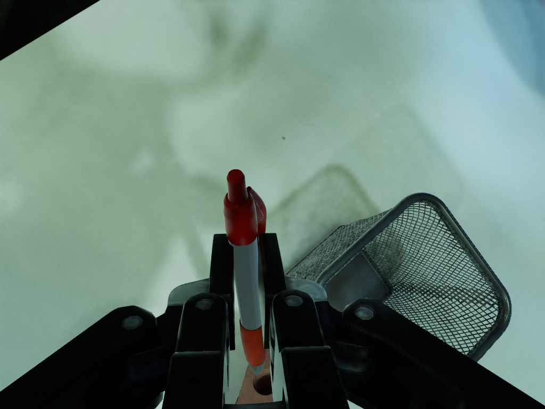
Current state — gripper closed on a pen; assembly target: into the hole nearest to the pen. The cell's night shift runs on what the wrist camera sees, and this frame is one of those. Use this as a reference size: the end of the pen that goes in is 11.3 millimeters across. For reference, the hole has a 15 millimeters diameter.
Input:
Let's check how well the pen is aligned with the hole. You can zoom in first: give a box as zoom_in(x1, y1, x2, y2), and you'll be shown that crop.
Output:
zoom_in(230, 309, 330, 409)
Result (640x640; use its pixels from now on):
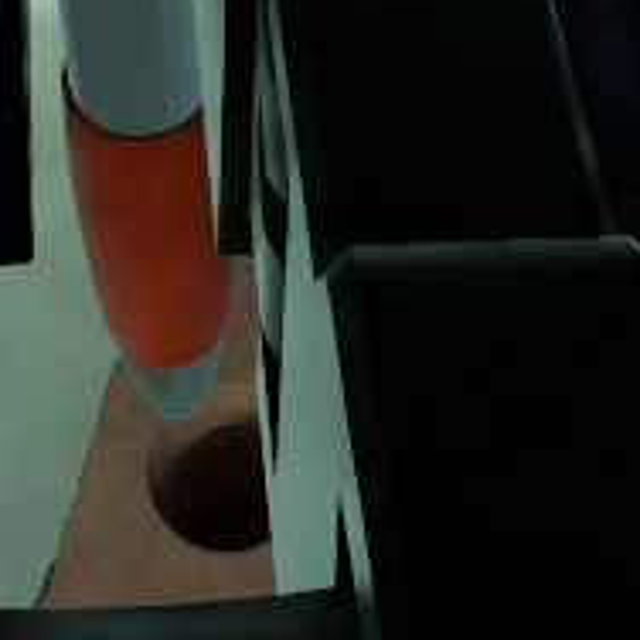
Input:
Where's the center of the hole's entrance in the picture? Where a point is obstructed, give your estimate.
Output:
(229, 466)
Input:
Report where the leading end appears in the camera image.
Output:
(177, 396)
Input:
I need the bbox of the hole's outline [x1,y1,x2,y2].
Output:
[146, 383, 312, 552]
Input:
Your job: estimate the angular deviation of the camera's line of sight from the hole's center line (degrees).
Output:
19.9°
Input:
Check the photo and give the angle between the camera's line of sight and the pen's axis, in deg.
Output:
22.6°
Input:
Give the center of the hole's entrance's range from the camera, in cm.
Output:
27.9 cm
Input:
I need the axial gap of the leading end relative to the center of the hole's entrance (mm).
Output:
25 mm
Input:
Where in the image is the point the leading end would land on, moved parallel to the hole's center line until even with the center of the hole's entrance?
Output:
(201, 499)
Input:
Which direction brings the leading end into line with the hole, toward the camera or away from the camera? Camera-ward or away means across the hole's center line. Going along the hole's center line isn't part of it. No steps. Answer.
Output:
Away
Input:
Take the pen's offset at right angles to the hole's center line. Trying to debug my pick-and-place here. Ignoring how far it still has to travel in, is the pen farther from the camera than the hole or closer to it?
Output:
Closer
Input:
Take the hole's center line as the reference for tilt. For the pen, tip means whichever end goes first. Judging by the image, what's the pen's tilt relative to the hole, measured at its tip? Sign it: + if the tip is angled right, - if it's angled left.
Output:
-2.8°
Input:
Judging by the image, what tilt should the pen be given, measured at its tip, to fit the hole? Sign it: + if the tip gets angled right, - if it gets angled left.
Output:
2.8°
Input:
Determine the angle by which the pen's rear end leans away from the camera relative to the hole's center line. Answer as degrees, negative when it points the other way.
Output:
1.2
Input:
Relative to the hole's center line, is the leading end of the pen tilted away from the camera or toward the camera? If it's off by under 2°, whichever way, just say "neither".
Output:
neither
